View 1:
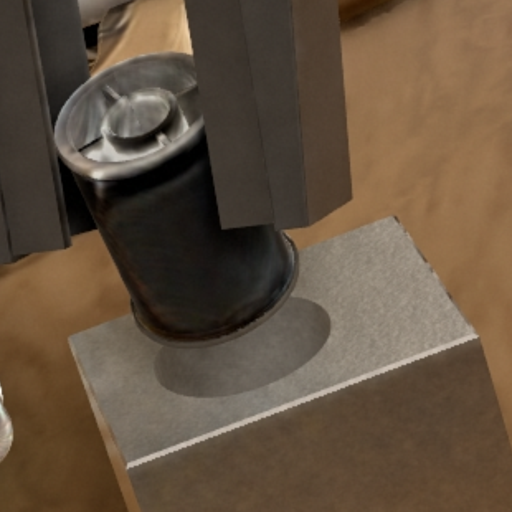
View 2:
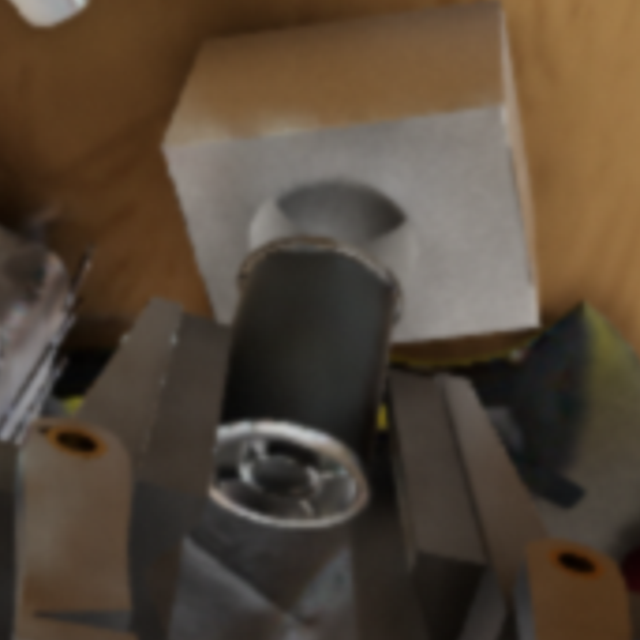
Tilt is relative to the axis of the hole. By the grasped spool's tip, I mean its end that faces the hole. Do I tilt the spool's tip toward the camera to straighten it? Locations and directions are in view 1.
Yes.
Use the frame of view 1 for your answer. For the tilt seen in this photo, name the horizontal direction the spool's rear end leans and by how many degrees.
Left, 5°
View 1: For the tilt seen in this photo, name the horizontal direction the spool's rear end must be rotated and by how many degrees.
Right, 5°
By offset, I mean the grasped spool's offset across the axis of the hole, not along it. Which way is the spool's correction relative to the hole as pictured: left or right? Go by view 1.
Right
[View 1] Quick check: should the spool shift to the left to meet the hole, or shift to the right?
It should shift to the right.
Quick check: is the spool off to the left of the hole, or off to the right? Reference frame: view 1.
It's off to the left.
